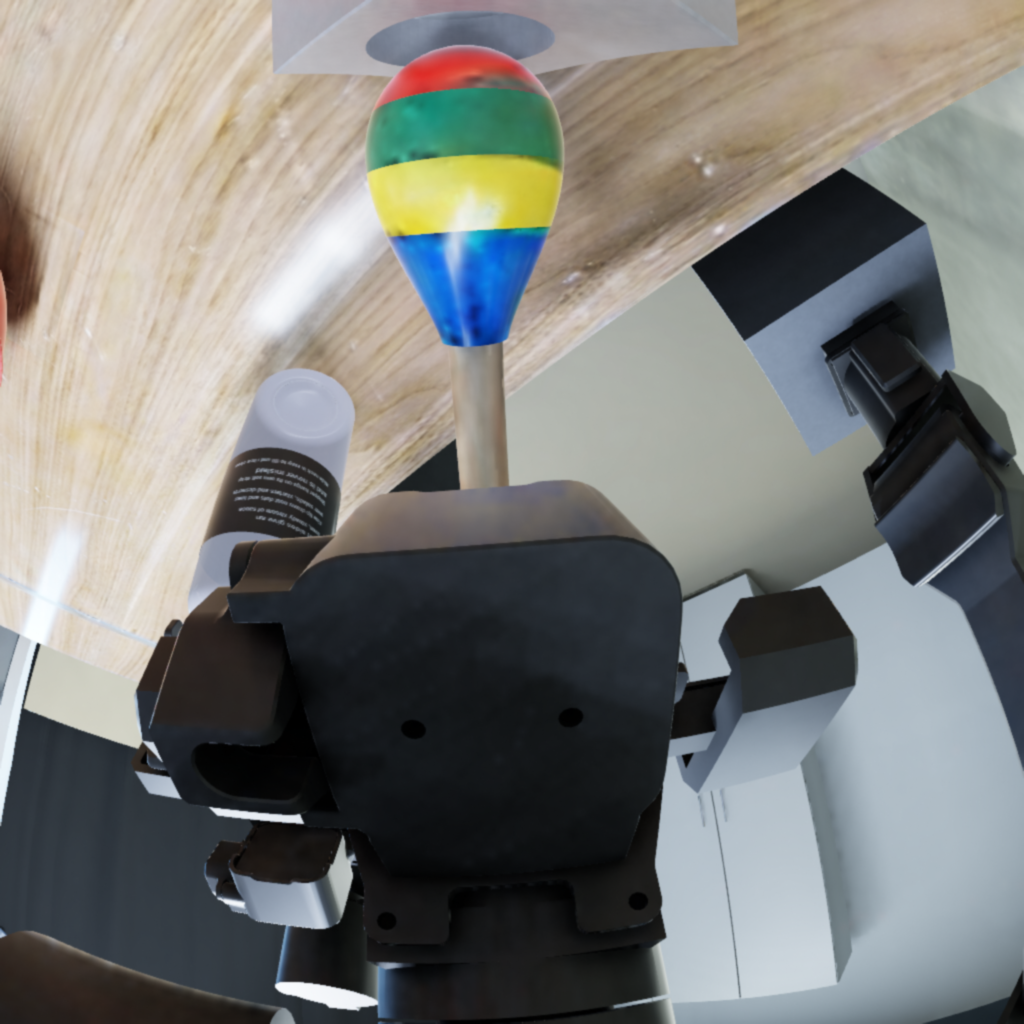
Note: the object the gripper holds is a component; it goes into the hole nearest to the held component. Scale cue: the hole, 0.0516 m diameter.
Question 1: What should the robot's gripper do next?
It's lined up and straight, so push it straight in.
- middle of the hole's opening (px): (460, 43)
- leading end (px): (459, 49)
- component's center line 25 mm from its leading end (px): (463, 128)
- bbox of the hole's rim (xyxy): [365, 10, 555, 68]
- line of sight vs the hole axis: 70°
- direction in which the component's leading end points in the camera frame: [-0.04, -0.85, -0.53]
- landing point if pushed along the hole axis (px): (459, 43)
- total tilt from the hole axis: 0°
